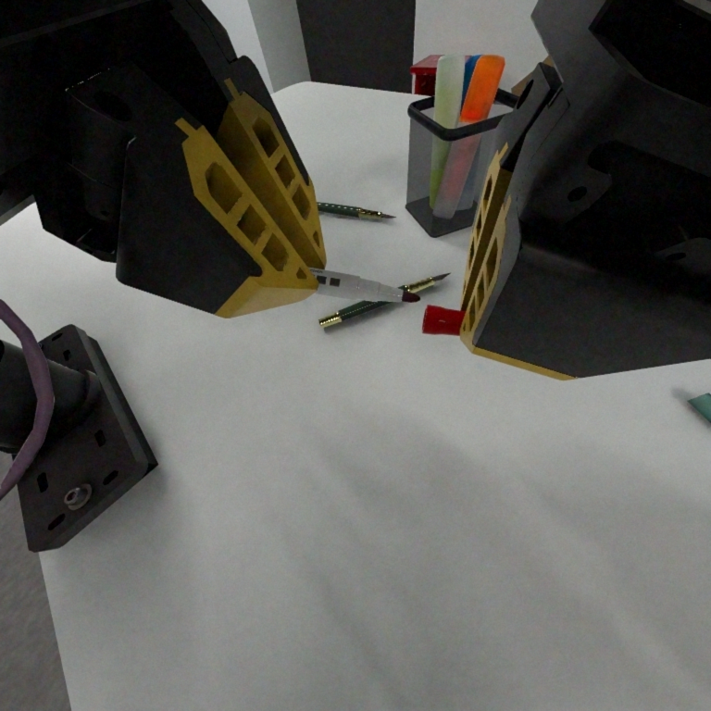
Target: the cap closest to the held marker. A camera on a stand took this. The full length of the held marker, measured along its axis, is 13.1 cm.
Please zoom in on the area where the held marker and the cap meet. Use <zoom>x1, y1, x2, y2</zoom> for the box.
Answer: <zoom>340, 250, 440, 350</zoom>
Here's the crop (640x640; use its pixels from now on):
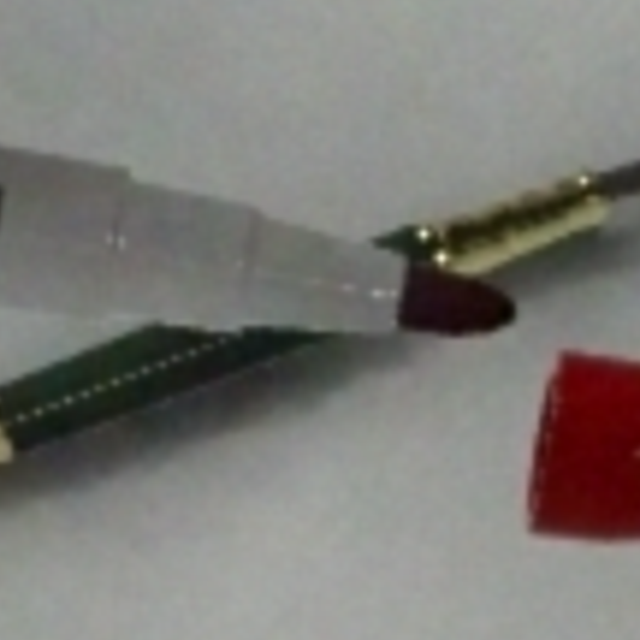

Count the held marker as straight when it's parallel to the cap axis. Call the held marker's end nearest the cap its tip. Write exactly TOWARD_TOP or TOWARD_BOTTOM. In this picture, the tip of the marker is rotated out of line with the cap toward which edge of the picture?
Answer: TOWARD_BOTTOM

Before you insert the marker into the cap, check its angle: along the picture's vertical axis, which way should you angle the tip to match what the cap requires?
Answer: Up

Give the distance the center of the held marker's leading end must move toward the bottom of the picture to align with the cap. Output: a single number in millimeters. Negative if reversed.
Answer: +8.9

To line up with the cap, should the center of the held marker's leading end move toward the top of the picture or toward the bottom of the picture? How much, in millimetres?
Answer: down, 8.9 mm

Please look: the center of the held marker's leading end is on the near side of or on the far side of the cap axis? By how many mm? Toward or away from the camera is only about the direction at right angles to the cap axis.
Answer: Hard to tell from this view: somewhere between 8.0 mm to the near side and 16.0 mm to the far side. A closer look or another angle would help.
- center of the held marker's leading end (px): [516, 315]
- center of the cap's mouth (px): [541, 443]
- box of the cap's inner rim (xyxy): [528, 372, 554, 512]
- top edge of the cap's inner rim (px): [553, 371]
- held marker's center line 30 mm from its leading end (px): [108, 246]
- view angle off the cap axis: 86 deg
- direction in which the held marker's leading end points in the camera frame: [0.98, 0.19, -0.07]
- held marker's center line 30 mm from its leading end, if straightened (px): [110, 268]
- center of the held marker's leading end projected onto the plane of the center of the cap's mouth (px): [565, 321]
